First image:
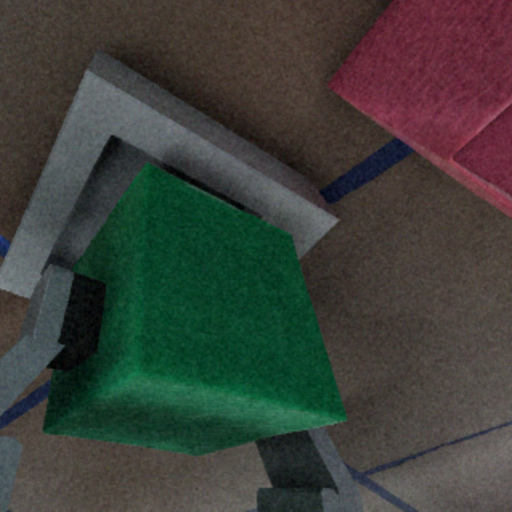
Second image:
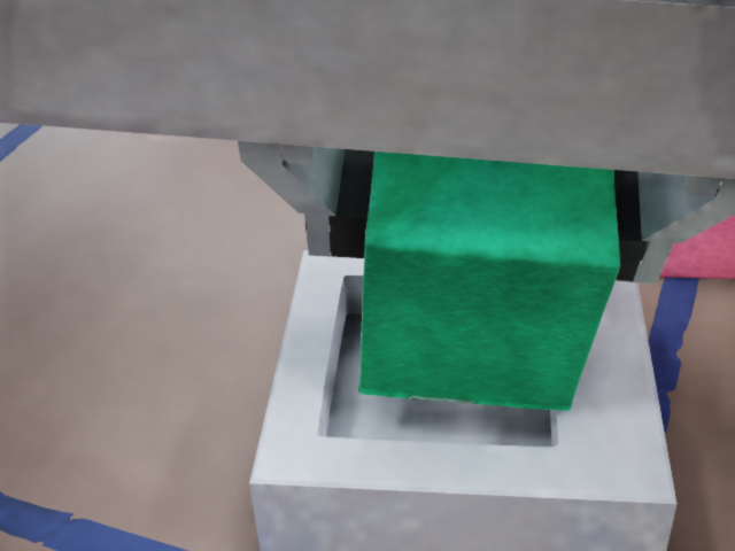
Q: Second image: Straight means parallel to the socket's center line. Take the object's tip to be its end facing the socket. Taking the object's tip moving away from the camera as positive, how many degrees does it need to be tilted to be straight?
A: -13.2°
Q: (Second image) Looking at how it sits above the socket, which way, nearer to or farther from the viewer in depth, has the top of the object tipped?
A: Toward the viewer
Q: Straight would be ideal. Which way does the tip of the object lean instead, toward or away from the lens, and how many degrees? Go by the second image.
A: Away from the lens, 13.2°
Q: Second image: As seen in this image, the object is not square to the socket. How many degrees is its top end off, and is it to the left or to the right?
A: 3.0 degrees, to the right
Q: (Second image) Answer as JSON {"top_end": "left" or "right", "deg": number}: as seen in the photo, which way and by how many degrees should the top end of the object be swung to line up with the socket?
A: {"top_end": "left", "deg": 3.0}
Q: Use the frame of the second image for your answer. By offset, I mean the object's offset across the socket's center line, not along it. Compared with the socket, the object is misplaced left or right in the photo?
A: Right
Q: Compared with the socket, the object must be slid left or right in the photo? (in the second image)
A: Left
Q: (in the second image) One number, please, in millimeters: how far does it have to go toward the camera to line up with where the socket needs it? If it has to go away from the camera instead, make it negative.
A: +7 mm
